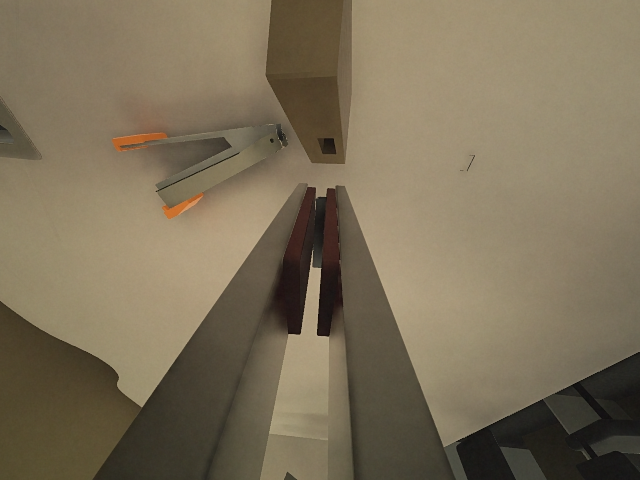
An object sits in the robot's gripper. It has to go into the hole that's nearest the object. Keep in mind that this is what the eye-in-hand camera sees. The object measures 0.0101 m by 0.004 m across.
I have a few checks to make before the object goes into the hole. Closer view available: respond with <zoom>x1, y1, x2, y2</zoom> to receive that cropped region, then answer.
<zoom>230, 90, 460, 320</zoom>
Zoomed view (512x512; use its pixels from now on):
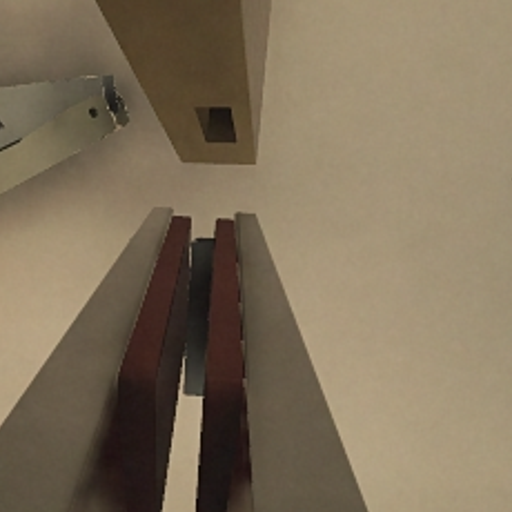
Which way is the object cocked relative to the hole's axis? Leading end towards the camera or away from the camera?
Towards
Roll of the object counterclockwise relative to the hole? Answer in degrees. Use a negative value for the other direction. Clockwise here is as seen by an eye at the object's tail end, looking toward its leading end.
-9
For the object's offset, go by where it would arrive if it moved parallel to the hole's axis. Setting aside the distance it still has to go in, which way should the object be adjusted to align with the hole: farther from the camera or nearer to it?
Nearer
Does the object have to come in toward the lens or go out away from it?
in
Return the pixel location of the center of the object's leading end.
(205, 239)
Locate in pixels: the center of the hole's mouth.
(217, 126)
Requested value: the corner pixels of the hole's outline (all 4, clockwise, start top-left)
(194, 107), (230, 107), (237, 143), (206, 142)
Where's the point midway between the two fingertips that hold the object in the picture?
(199, 281)
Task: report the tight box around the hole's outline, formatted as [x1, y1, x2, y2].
[194, 107, 237, 143]
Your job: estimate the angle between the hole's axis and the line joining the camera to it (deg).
65°
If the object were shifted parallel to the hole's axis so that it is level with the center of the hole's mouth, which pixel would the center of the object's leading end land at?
(214, 138)
